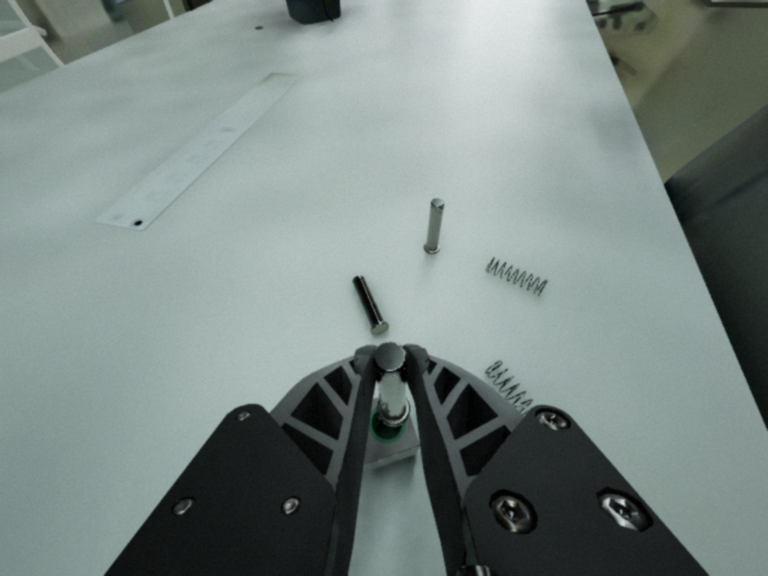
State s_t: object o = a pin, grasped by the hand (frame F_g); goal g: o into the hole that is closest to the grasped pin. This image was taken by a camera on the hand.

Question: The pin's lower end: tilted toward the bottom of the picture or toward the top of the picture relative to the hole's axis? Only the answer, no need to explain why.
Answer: down
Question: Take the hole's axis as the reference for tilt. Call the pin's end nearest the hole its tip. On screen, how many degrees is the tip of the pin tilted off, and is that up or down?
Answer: 4°, down
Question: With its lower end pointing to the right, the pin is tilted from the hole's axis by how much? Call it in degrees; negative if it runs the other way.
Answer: 0
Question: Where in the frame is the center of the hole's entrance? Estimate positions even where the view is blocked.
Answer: (386, 422)
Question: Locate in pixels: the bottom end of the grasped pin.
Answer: (393, 409)
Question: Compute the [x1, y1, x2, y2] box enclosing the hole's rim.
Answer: [371, 406, 402, 439]
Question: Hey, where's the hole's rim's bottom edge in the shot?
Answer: (386, 439)
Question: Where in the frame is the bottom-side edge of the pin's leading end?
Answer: (393, 427)
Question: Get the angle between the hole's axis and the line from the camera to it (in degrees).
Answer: 11
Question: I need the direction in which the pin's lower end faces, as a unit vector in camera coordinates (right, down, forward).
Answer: [0.05, 0.63, 0.78]
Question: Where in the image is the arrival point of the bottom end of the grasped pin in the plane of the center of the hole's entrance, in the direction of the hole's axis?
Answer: (394, 422)
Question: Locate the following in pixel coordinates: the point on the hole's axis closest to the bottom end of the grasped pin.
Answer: (384, 409)
